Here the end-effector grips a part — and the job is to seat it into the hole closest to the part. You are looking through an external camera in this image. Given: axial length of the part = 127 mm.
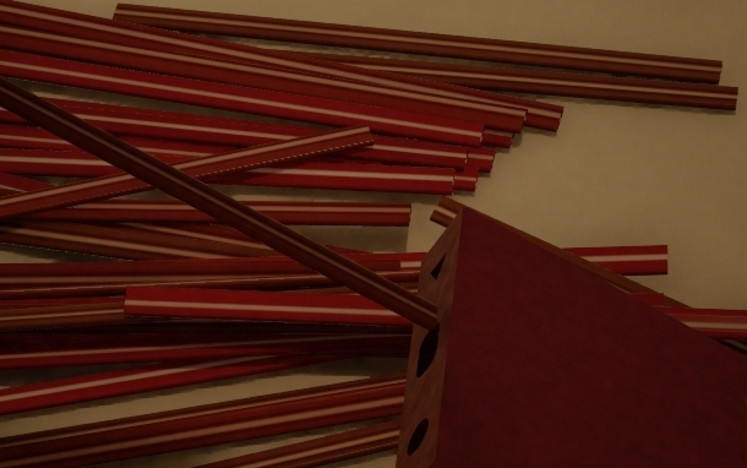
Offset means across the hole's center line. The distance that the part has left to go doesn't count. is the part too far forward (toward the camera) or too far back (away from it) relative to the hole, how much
too far forward, 2 mm

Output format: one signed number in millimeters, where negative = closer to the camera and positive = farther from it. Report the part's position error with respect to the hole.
-2

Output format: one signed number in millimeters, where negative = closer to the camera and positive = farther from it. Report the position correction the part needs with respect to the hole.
2

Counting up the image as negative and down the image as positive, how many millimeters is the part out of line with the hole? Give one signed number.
-5 mm

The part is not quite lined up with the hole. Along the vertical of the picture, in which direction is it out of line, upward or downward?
Upward
